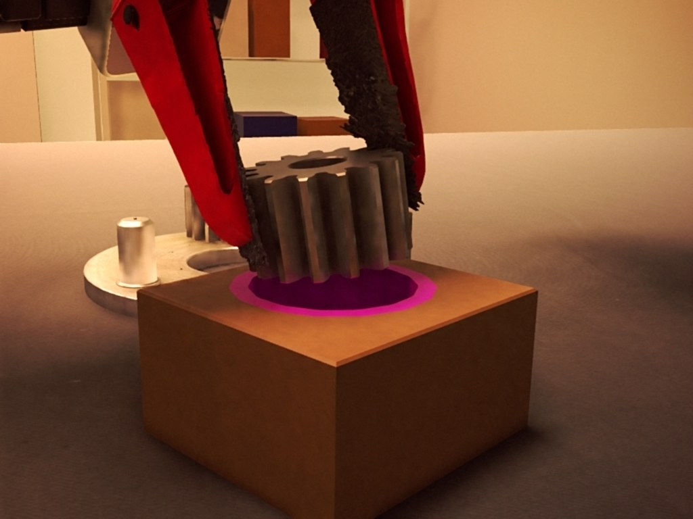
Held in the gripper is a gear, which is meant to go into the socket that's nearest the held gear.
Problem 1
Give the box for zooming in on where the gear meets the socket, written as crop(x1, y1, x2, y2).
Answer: crop(180, 100, 470, 390)
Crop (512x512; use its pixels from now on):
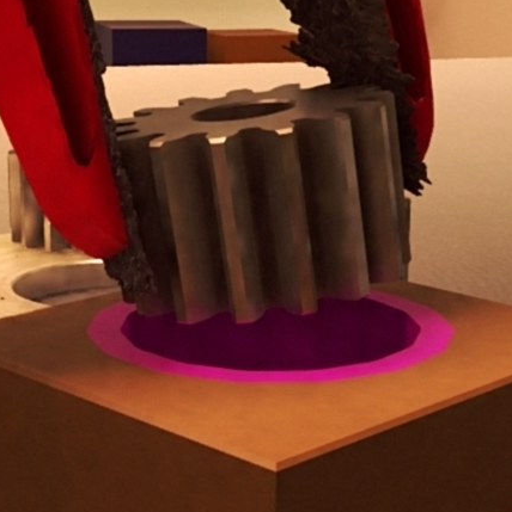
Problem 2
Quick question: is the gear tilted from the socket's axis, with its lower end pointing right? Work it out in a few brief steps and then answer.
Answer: Lower end at (267, 277)
20 mm back along its center line: (248, 144)
If it were straight, that would be at (268, 142)
The difference has a component of 19.8 px left
At about 7.0 px/mm, that's 19.8 / 7.0 = 2.8 mm
Its tail end leans asin(2.8 / 20) = 8° that way, so its lower end points right
Final answer: Yes
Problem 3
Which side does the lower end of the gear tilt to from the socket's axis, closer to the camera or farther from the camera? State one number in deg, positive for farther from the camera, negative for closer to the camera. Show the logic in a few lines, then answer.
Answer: Lower end at (267, 277)
20 mm back along its center line: (248, 144)
If it were straight, that would be at (268, 142)
The difference has a component of 0.7 px closer to the camera
At about 1.05 px/mm, that's 0.7 / 1.05 = 0.7 mm
Its tail end leans asin(0.7 / 20) = 2° that way, so its lower end points farther from the camera
Final answer: +2
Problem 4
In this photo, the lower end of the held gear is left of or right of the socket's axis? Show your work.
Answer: Lower end at (267, 277), socket at (271, 325)
Gap along the axis ≈ 7.3 mm
Pushed straight in, it lands at (266, 324)
Its miss has a component of 4.3 px left
Scale that way ≈ 6.76 px/mm
Offset = 4.3 / 6.76 = 0.6 mm
Final answer: Left
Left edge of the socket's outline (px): (121, 323)
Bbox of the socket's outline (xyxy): [121, 287, 418, 370]
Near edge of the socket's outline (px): (270, 371)
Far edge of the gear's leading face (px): (267, 241)
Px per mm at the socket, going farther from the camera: 1.9
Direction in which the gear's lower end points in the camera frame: [0.13, 0.95, 0.28]
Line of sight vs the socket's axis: 74°
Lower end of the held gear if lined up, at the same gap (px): (271, 277)
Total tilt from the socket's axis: 8°
